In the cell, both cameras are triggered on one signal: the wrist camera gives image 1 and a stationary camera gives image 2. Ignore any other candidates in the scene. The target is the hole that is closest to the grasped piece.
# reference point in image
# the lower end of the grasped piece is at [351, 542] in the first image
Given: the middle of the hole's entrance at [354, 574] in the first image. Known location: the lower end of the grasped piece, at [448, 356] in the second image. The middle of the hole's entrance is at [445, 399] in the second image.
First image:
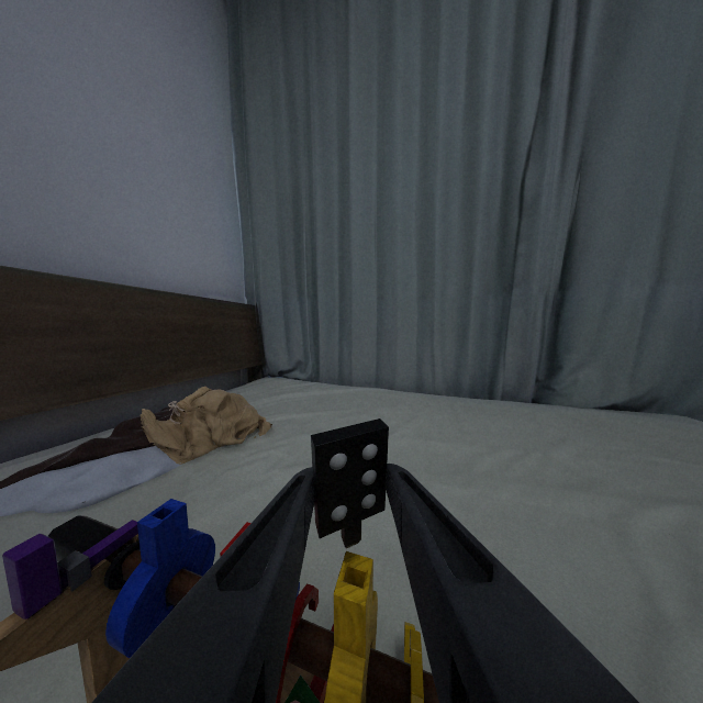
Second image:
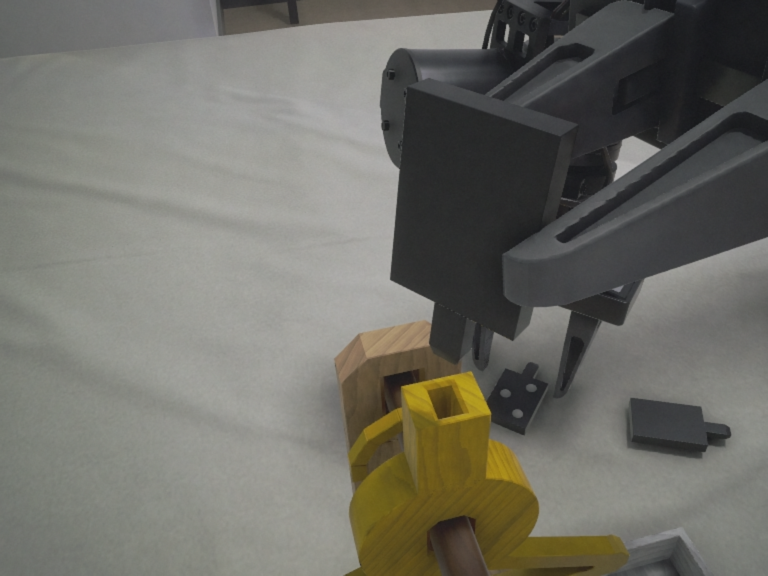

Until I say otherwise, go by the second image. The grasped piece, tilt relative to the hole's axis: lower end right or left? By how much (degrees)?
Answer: 6.3° left

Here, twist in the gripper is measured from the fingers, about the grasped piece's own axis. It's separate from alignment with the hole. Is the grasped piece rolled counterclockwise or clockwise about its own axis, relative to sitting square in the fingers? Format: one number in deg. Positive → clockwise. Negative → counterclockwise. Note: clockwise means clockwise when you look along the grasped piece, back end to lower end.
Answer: -21.2

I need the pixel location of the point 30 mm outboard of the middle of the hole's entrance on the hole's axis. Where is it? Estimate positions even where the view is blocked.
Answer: [446, 303]

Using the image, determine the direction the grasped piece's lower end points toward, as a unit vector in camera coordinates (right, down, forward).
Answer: [-0.07, 0.81, 0.58]

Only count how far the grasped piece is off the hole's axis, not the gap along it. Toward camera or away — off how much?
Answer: 1.5 mm toward the camera.

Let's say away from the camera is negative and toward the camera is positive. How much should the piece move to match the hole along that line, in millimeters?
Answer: -1.5 mm

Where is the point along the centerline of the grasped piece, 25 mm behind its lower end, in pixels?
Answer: [463, 261]

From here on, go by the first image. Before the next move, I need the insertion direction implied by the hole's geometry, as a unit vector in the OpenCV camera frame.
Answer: [0.00, 1.00, 0.10]

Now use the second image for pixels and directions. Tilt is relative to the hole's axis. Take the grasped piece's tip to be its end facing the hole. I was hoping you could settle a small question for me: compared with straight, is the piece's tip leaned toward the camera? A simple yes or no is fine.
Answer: Yes

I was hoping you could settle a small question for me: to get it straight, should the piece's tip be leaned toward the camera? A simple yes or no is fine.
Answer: No

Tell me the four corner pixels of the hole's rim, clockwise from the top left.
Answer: [424, 386], [452, 380], [466, 412], [437, 418]

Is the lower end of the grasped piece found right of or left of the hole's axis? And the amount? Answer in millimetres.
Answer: 0.5 mm right

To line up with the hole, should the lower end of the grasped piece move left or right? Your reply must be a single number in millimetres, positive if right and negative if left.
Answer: -0.5

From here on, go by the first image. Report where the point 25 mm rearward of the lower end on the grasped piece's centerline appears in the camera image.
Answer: [351, 497]

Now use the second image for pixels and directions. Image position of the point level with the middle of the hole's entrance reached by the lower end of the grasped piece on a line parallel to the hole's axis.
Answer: [447, 404]

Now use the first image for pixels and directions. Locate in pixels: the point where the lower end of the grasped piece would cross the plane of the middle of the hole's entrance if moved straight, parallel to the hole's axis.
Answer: [351, 573]

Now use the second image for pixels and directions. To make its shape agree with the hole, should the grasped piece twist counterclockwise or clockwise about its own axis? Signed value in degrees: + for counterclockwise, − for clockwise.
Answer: -38.5

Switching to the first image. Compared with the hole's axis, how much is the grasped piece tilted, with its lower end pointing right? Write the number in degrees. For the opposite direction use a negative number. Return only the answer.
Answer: -0.2

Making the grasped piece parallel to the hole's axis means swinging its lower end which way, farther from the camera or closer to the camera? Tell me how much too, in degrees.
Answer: 7.7° closer

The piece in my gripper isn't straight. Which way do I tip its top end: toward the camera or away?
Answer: Away from the camera.
